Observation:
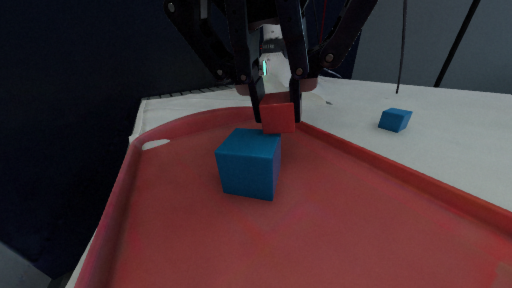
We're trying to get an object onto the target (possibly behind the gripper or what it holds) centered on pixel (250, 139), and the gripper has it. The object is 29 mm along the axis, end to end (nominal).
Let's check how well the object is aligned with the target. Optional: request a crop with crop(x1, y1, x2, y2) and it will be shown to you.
crop(150, 10, 350, 210)
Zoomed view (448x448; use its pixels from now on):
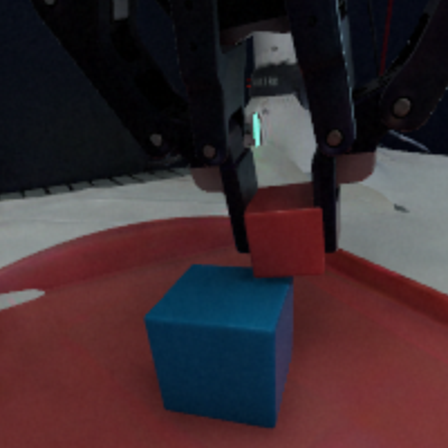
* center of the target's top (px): x=225, y=290
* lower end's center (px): x=290, y=259
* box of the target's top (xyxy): [141, 262, 293, 330]
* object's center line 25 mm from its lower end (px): x=285, y=206
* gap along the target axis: 5 mm
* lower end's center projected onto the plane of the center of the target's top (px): x=290, y=269

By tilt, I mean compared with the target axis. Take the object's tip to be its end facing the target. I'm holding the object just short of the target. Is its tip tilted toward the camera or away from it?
Away from the camera.

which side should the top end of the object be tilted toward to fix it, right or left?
right

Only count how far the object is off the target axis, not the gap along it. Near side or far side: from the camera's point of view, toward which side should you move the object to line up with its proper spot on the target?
Near side

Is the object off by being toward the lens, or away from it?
Away from the lens, 17 mm.
